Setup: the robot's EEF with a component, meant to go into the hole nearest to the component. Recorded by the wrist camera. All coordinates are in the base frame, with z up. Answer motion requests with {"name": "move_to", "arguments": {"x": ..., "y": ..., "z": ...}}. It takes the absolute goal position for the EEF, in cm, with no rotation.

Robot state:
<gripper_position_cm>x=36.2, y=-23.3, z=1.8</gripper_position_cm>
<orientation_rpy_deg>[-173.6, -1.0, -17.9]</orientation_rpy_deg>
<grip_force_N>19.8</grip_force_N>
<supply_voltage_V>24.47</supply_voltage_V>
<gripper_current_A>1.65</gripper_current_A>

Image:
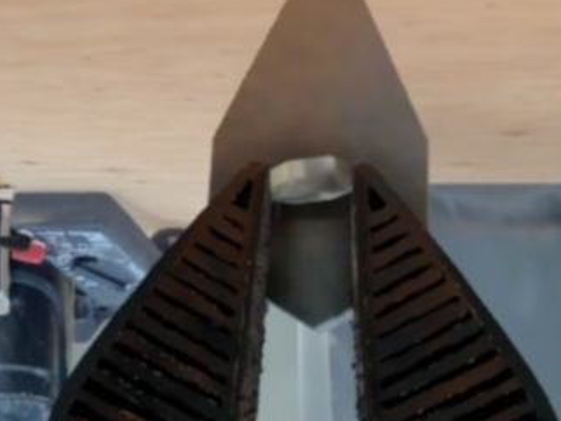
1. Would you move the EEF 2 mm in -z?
{"name": "move_to", "arguments": {"x": 36.2, "y": -23.3, "z": 1.6}}
